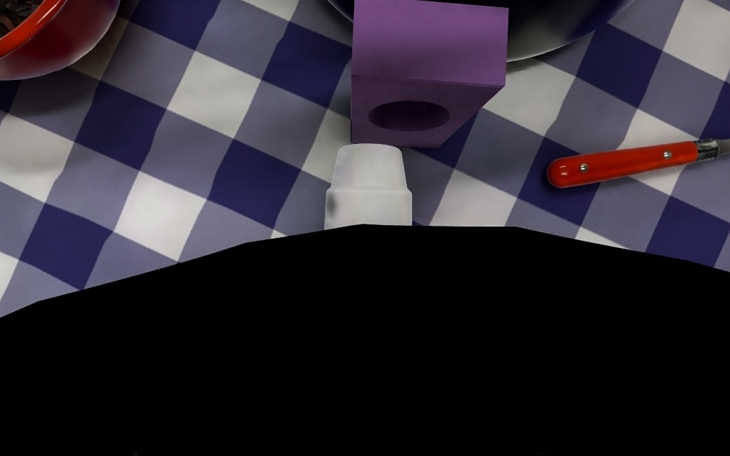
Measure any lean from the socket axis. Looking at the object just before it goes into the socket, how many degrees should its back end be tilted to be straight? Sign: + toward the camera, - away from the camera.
+5°
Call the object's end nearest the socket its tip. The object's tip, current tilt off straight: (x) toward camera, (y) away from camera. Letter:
x
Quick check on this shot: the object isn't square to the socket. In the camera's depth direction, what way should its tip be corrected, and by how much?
Away from the camera, 5°
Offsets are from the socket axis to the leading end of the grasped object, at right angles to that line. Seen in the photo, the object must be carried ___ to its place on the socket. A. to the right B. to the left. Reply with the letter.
A
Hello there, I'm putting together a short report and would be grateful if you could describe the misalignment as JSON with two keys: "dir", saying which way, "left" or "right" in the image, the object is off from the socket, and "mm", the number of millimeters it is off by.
{"dir": "left", "mm": 17}
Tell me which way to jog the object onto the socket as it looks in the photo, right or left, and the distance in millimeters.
Right, 17 millimeters
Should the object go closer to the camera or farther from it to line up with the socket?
Farther
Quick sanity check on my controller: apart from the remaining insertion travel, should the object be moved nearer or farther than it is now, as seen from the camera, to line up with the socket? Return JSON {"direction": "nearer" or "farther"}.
{"direction": "farther"}
